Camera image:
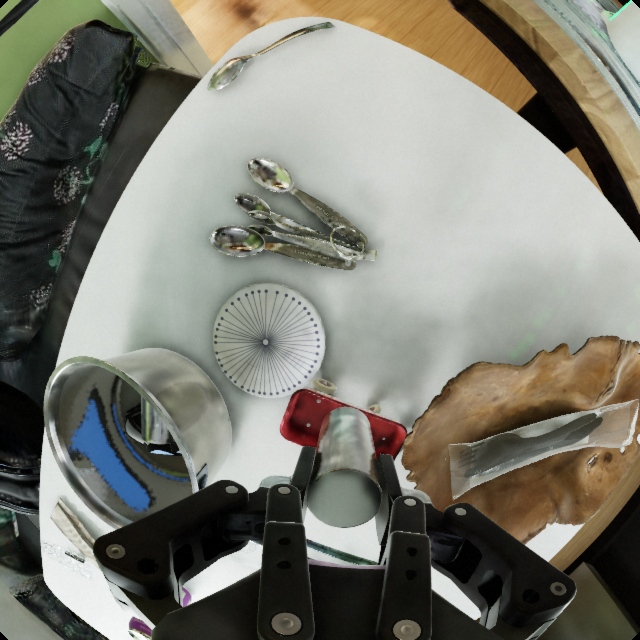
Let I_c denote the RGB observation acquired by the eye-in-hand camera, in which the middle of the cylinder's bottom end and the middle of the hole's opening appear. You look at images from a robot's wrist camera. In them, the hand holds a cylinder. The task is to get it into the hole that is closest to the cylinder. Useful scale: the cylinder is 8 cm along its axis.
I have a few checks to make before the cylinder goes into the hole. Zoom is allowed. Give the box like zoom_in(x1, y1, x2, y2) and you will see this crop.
zoom_in(150, 260, 480, 590)
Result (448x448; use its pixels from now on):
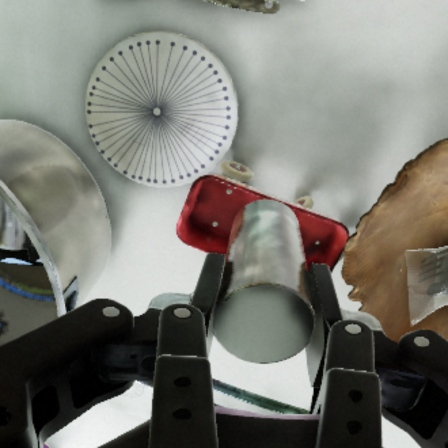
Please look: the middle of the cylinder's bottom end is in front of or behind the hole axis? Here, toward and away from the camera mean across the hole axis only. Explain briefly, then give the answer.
Leading end at (265, 230), hole at (262, 236)
Gap along the axis ≈ 37.7 mm
Pushed straight in, it lands at (266, 201)
Its miss has a component of 34.5 px toward the viewer
Scale that way ≈ 1.57 px/mm
Offset = 34.5 / 1.57 = 22.0 mm
Final answer: In front
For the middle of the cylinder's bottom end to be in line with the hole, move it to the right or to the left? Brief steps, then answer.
Leading end at (265, 230), hole at (262, 236)
Gap along the axis ≈ 37.7 mm
Pushed straight in, it lands at (266, 201)
Its miss has a component of 2.6 px to the right
Scale that way ≈ 1.75 px/mm
Offset = 2.6 / 1.75 = 1.5 mm
Final answer: Left
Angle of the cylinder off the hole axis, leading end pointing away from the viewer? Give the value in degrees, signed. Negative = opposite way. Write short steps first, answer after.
If it were straight, the cylinder would be seen about 25° from end-on
It's seen about 23° from end-on
Its tail end leans 25 - 23 = 2° toward the viewer, so its leading end points away from the viewer
Final answer: +2
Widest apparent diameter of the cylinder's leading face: 67 px
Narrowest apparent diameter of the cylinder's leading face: 60 px
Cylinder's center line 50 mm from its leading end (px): (264, 280)
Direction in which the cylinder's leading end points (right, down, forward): [0.08, -0.04, 1.00]
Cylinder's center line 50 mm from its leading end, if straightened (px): (264, 285)
